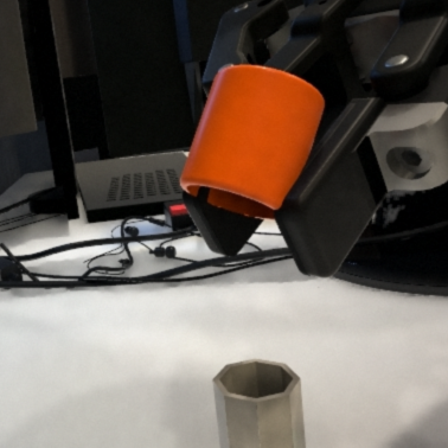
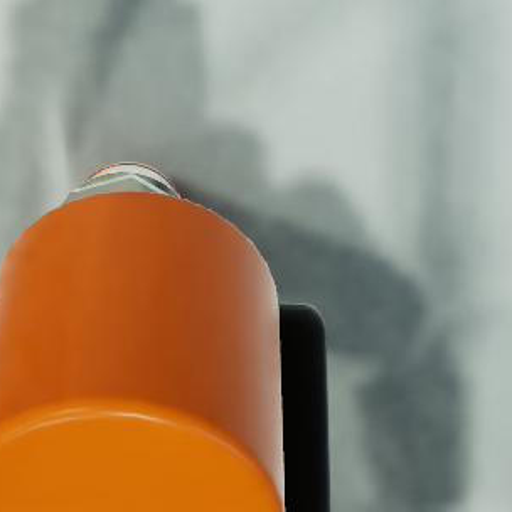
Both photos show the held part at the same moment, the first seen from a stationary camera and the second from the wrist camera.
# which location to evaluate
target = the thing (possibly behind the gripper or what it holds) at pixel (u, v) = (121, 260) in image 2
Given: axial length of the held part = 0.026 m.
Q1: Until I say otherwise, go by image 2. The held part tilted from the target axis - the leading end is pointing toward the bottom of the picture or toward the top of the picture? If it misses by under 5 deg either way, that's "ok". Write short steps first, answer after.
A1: Leading end at (136,302)
20 mm back along its center line: (118,471)
If it were straight, that would be at (133,331)
The difference has a component of 146.9 px toward the bottom of the picture
At about 13.71 px/mm, that's 146.9 / 13.71 = 10.7 mm
Its rear end leans asin(10.7 / 20) = 32° that way, so its leading end points toward the top of the picture
Answer: Up
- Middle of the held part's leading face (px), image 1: (232,202)
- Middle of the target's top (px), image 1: (255,378)
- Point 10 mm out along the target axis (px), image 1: (251,337)
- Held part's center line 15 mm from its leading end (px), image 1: (253,137)
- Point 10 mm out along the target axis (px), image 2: (119,267)
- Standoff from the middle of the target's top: 40.7 mm
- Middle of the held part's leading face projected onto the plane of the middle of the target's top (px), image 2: (140,266)
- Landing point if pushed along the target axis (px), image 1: (248,374)
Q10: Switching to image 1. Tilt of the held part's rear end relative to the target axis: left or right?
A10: Right
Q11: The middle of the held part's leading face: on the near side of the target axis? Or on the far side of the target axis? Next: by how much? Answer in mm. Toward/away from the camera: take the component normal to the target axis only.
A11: 1.9 mm to the far side
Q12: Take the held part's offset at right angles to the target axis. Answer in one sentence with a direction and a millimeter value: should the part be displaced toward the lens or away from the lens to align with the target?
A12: It should be displaced 1.9 mm toward the lens.
